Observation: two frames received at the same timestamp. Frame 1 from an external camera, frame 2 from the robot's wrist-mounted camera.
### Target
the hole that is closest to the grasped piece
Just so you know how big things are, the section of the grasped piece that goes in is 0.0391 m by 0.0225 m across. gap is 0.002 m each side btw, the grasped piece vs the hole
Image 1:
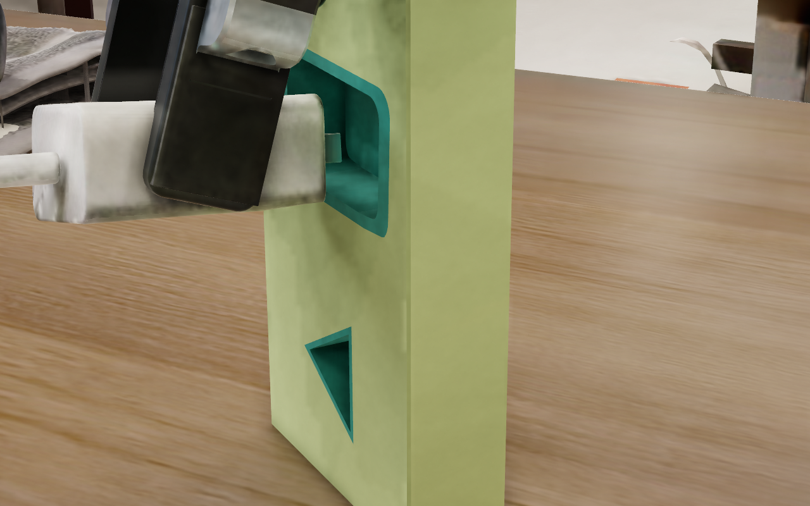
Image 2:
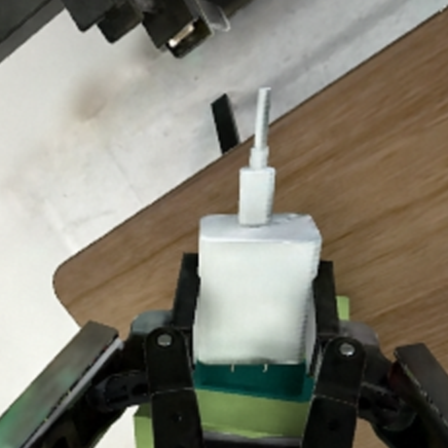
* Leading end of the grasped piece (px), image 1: x=328, y=148
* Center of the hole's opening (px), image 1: x=330, y=135
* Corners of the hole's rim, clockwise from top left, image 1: x=285, y=50, x=378, y=96, x=379, y=225, x=289, y=167
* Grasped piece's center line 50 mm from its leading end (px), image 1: x=89, y=160
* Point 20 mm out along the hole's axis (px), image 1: x=241, y=149
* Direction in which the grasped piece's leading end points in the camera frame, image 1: [0.89, -0.08, 0.44]
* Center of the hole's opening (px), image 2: x=247, y=372
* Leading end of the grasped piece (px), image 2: x=248, y=367
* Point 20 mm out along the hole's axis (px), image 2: x=249, y=325
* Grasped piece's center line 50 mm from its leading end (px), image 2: x=256, y=245
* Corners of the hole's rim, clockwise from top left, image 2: x=201, y=350, x=306, y=361, x=301, y=398, x=184, y=384
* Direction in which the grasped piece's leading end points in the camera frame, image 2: [-0.04, 0.83, 0.56]
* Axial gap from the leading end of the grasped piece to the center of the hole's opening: 0.9 mm
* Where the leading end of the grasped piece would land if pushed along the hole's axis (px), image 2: x=248, y=369
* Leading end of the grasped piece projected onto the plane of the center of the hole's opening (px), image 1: x=331, y=147

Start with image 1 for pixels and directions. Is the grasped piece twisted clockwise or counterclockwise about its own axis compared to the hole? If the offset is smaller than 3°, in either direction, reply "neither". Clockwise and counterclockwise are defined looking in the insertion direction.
Counterclockwise

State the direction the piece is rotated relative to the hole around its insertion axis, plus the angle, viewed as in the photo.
counterclockwise, 16°

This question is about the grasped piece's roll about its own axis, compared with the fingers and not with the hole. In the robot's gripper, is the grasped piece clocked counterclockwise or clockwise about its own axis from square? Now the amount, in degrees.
Counterclockwise, 8°

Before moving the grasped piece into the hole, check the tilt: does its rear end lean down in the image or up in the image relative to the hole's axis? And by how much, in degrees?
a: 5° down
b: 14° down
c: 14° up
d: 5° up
d
